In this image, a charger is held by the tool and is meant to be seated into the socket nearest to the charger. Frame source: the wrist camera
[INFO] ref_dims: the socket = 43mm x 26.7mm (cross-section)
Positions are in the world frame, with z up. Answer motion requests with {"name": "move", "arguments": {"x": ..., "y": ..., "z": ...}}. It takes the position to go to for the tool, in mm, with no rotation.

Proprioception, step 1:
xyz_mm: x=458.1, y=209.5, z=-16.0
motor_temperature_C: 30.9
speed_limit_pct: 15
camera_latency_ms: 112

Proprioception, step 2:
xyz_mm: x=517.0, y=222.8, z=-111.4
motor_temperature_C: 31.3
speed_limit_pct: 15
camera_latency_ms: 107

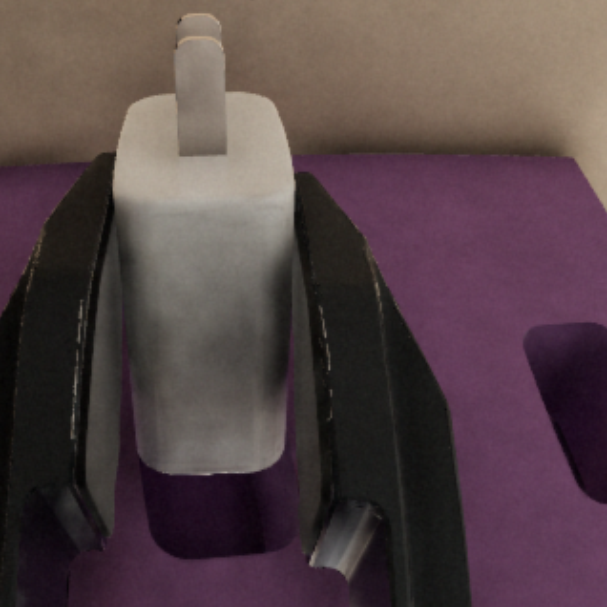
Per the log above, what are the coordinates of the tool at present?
x=517.0, y=222.8, z=-111.4
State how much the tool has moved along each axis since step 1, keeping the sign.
x=58.9, y=13.3, z=-95.4
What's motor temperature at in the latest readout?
31.3 C
